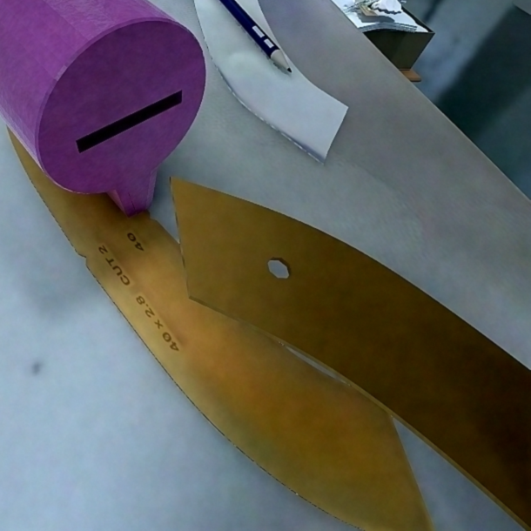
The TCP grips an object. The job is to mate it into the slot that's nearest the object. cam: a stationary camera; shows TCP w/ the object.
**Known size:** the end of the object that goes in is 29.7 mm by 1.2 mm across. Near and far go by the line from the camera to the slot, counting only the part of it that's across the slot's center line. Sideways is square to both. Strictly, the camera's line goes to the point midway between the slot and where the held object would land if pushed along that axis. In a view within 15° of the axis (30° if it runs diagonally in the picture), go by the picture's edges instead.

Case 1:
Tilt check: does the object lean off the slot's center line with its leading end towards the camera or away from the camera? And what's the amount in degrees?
towards, 1°
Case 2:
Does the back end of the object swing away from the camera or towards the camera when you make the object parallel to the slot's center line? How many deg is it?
towards, 1°
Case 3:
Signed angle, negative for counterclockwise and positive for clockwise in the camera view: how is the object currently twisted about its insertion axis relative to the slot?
12°
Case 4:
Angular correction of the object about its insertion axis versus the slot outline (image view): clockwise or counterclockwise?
counterclockwise
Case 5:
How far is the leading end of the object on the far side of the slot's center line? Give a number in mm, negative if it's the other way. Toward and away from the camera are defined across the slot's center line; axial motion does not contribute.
-5
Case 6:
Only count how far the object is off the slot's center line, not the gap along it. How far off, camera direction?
5 mm too close to the camera.
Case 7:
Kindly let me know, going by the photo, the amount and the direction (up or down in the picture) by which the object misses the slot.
Down, 4 mm
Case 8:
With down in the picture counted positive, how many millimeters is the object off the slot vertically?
4 mm
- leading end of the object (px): (170,177)
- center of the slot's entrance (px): (133,119)
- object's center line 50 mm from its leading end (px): (352,359)
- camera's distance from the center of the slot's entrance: 9.5 cm
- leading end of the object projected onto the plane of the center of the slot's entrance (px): (114,122)
